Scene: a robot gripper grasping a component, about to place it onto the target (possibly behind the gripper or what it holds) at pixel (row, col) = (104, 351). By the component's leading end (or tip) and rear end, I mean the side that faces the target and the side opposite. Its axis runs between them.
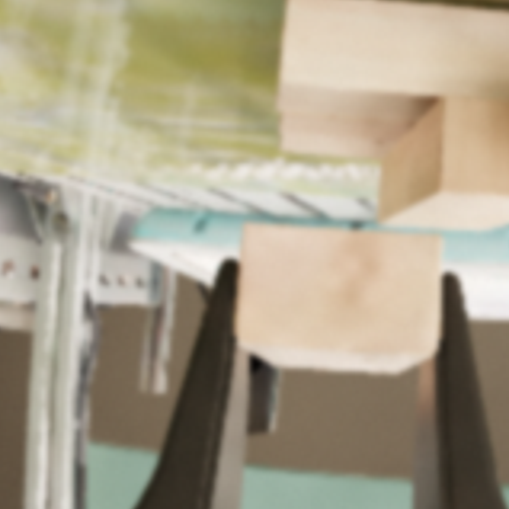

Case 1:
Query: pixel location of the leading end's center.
[340, 270]

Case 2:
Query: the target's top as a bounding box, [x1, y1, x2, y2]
[273, 81, 442, 123]

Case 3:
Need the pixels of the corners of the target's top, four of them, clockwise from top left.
[276, 81], [442, 96], [415, 123], [273, 111]

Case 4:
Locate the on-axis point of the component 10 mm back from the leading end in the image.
[336, 332]

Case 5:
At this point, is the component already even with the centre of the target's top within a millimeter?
No

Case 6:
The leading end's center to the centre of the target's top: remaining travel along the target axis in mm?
27 mm

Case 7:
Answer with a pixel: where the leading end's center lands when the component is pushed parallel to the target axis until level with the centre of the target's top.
[352, 104]

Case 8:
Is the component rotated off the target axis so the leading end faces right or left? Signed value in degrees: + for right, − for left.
-1

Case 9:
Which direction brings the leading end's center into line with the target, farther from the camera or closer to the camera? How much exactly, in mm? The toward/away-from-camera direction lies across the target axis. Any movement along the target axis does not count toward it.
Can't tell exactly from this view: probably between 5 mm closer and 6 mm farther. I'd look again from closer, or from another side.

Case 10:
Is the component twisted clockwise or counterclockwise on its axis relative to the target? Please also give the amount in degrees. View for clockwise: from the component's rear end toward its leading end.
Counterclockwise, 5 degrees

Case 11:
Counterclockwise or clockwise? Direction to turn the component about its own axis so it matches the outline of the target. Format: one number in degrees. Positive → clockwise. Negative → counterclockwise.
+5

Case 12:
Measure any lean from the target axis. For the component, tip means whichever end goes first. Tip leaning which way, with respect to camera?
Away from the camera.

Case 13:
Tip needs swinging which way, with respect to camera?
Toward the camera.
